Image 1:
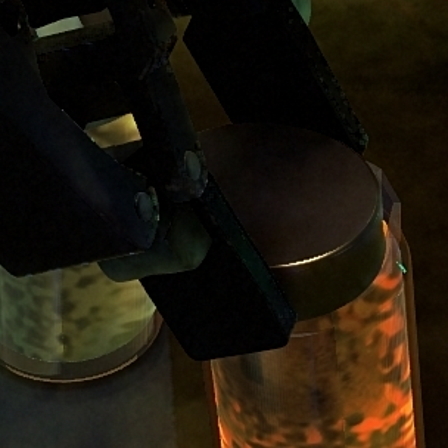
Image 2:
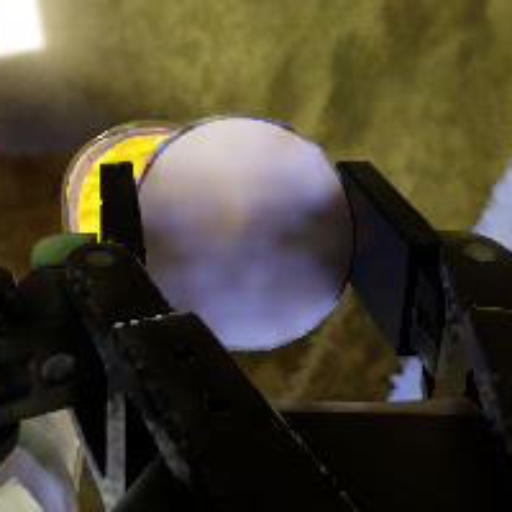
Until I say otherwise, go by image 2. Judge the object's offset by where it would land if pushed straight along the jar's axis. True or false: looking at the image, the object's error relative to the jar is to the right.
True
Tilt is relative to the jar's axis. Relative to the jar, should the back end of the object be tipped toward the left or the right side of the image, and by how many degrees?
Toward the right side, 3.1 degrees
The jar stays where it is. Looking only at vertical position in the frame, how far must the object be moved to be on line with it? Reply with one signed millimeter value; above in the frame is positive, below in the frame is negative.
+2.0 mm
